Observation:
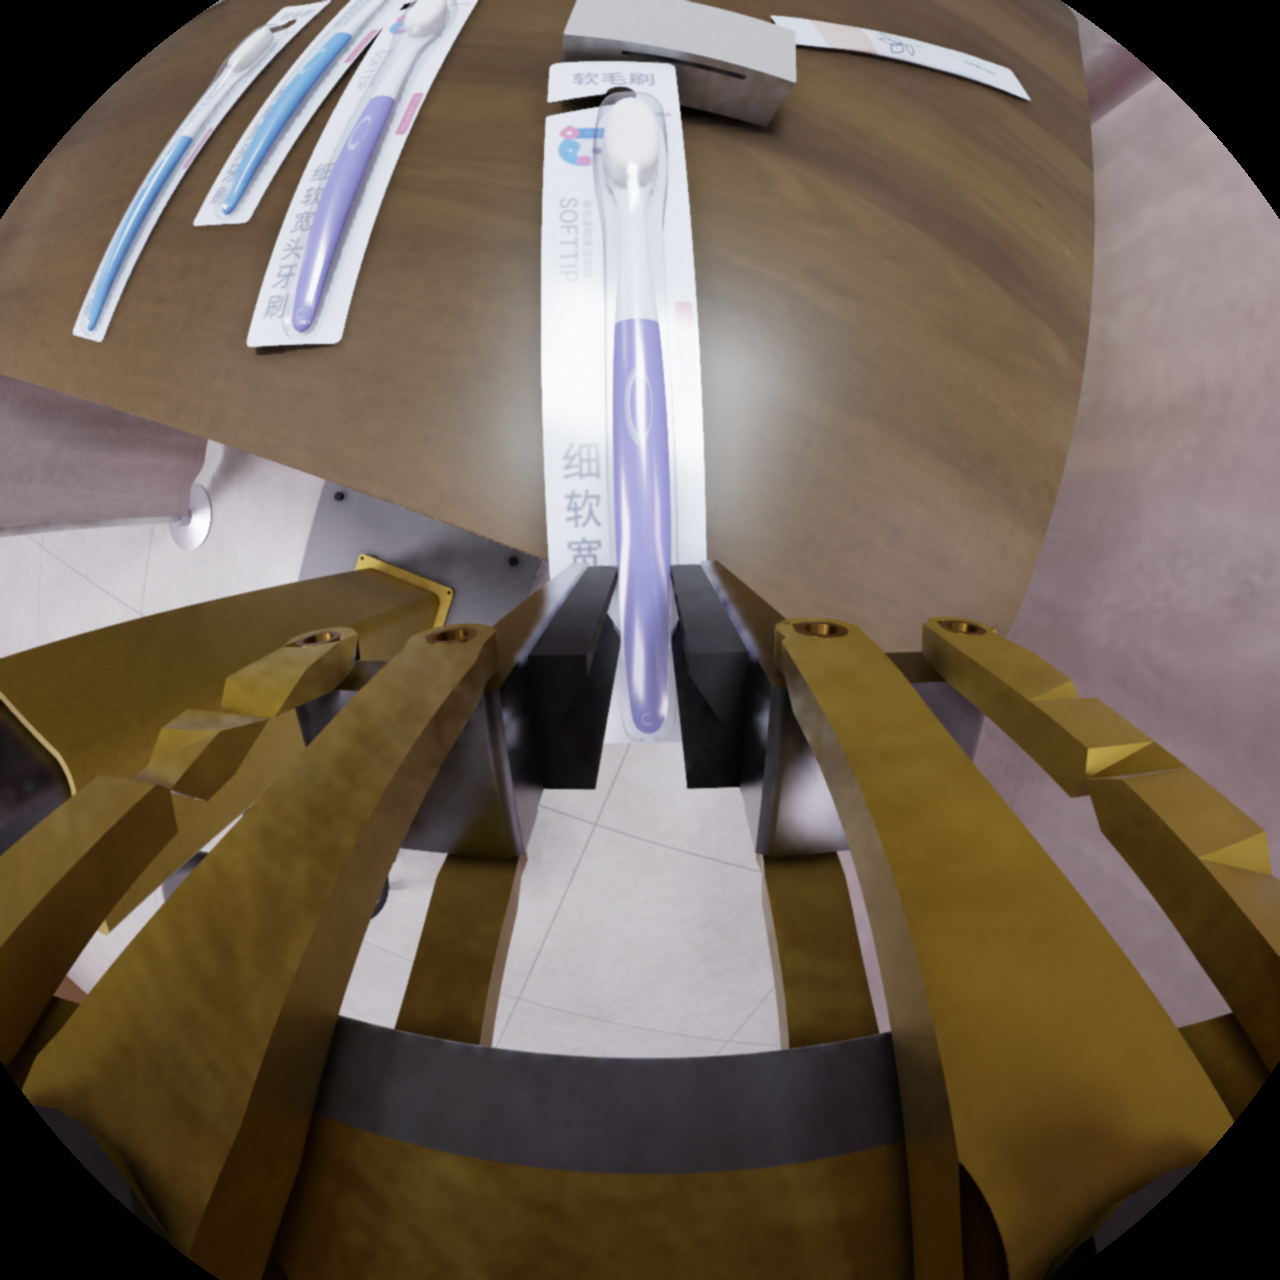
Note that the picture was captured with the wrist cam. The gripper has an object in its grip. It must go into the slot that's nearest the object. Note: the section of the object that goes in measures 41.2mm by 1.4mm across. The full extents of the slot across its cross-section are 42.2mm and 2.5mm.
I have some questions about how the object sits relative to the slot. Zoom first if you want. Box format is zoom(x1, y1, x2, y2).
zoom(330, 0, 800, 470)
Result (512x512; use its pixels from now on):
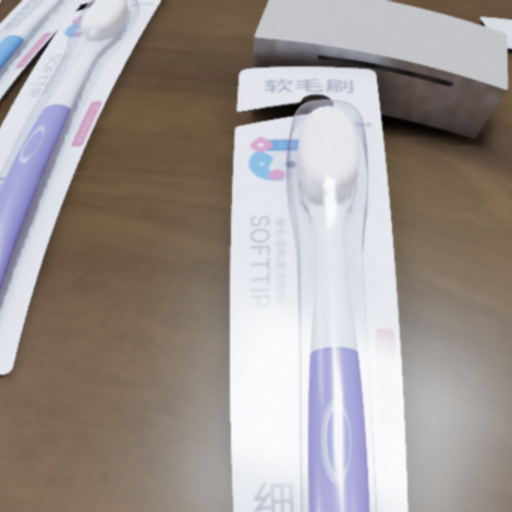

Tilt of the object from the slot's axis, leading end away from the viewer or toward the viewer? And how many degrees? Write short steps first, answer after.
Leading end at (307, 67)
50 mm back along its center line: (310, 172)
If it were straight, that would be at (281, 169)
The difference has a component of 1.0 px away from the viewer
At about 2.08 px/mm, that's 1.0 / 2.08 = 0.5 mm
Its rear end leans asin(0.5 / 50) = 1° that way, so its leading end points toward the viewer
Final answer: Toward, 1°

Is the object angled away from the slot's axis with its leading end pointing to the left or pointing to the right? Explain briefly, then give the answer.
Leading end at (307, 67)
50 mm back along its center line: (310, 172)
If it were straight, that would be at (281, 169)
The difference has a component of 29.1 px to the right
At about 3.7 px/mm, that's 29.1 / 3.7 = 7.9 mm
Its rear end leans asin(7.9 / 50) = 9° that way, so its leading end points to the left
Final answer: Left

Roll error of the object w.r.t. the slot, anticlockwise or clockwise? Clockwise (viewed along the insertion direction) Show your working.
Across its leading end, its midline runs from (240, 69) to (373, 69)
Matched to the slot, that would run from (240, 66) to (373, 72)
So it's rolled about 4° anticlockwise
Final answer: Anticlockwise

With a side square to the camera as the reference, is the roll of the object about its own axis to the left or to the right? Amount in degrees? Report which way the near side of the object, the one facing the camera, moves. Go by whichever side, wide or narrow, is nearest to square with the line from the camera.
Right, 3°

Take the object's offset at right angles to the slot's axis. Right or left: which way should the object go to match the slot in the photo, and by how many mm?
Right, 23.5 mm
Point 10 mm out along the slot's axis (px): (383, 85)
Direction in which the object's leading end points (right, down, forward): [-0.04, -0.97, -0.23]
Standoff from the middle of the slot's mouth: 3.7 mm
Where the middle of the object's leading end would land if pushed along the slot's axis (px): (309, 61)
